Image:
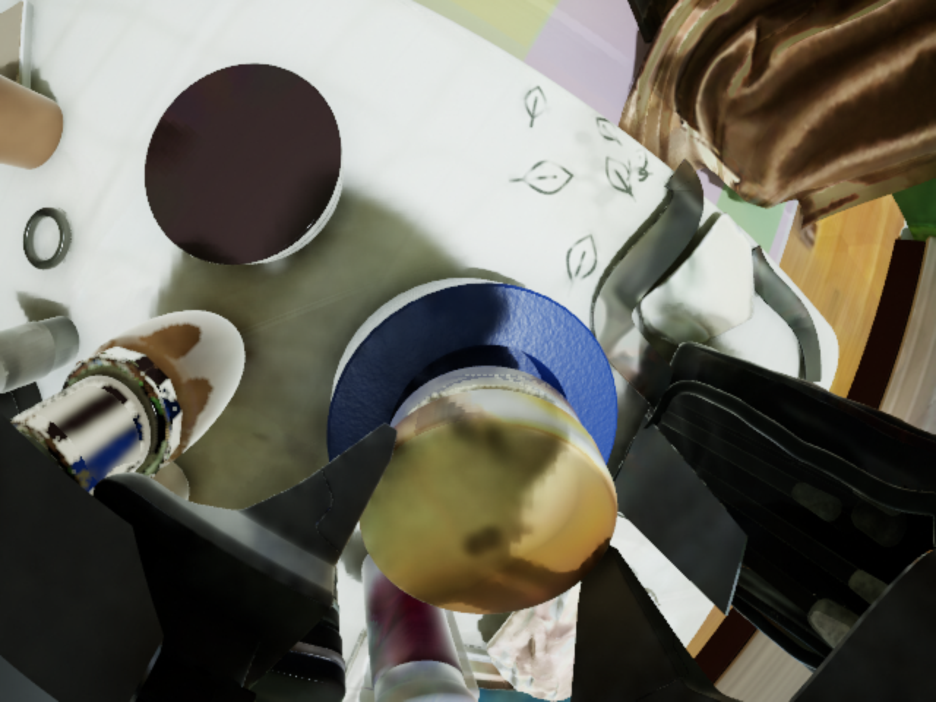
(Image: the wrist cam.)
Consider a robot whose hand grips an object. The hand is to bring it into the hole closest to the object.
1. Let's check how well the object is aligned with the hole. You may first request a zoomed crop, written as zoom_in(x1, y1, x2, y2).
zoom_in(260, 300, 620, 660)
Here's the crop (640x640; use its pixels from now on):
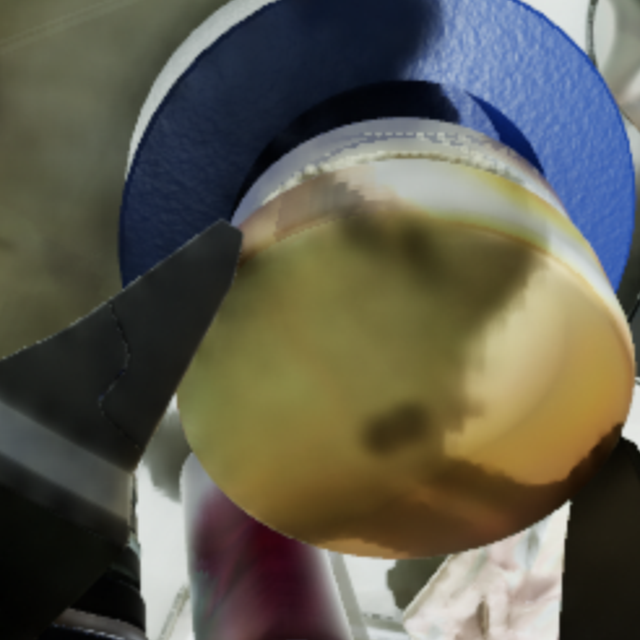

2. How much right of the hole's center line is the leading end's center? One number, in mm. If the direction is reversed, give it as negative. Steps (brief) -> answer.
Leading end at (400, 284), hole at (397, 247)
Gap along the axis ≈ 18.7 mm
Pushed straight in, it lands at (377, 248)
Its miss has a component of 20.1 px left
Scale that way ≈ 4.63 px/mm
Offset = 20.1 / 4.63 = 4.3 mm
Answer: -4.3

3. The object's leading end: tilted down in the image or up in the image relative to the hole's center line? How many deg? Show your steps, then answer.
Leading end at (400, 284)
30 mm back along its center line: (406, 381)
If it were straight, that would be at (450, 360)
The difference has a component of 18.5 px down in the image
At about 5.35 px/mm, that's 18.5 / 5.35 = 3.5 mm
Its tail end leans asin(3.5 / 30) = 7° that way, so its leading end points up in the image
Answer: up, 7°

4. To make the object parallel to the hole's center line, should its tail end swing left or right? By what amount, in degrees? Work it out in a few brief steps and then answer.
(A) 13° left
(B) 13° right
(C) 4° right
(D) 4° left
Leading end at (400, 284)
30 mm back along its center line: (406, 381)
If it were straight, that would be at (450, 360)
The difference has a component of 42.6 px left
At about 6.11 px/mm, that's 42.6 / 6.11 = 7.0 mm
Its tail end leans asin(7.0 / 30) = 13° that way, so its leading end points right
Answer: B
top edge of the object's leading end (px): (403, 115)
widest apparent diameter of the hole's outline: 337 px
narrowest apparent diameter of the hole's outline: 300 px
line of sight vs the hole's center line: 27°
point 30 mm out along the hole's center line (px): (440, 308)
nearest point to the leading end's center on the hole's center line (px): (422, 283)
